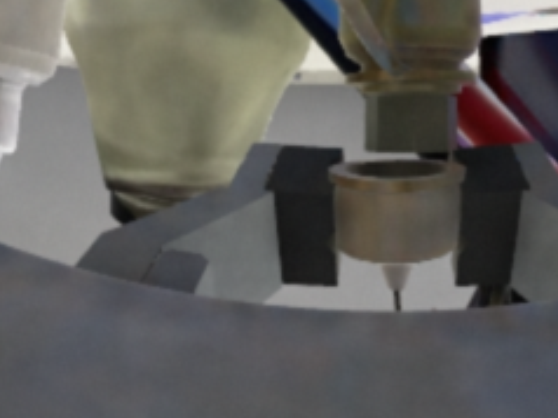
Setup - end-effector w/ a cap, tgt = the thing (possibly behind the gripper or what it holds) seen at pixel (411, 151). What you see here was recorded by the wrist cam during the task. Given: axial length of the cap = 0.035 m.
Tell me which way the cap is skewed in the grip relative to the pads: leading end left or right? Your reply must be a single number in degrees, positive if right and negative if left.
0

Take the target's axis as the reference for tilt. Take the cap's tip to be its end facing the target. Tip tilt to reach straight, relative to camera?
5° away from the camera.

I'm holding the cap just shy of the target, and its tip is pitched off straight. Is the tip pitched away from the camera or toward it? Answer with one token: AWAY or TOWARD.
TOWARD

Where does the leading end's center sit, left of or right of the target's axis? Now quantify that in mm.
2 mm left

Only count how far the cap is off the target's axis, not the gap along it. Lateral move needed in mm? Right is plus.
2 mm

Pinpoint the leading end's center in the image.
(396, 168)

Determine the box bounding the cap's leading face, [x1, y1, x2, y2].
[328, 158, 464, 181]

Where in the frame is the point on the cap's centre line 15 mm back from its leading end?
(396, 262)

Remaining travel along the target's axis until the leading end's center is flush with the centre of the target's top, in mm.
3 mm

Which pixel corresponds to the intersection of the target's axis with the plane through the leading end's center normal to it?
(411, 167)

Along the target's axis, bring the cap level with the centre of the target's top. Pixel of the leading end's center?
(396, 151)

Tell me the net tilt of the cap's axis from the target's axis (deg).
5
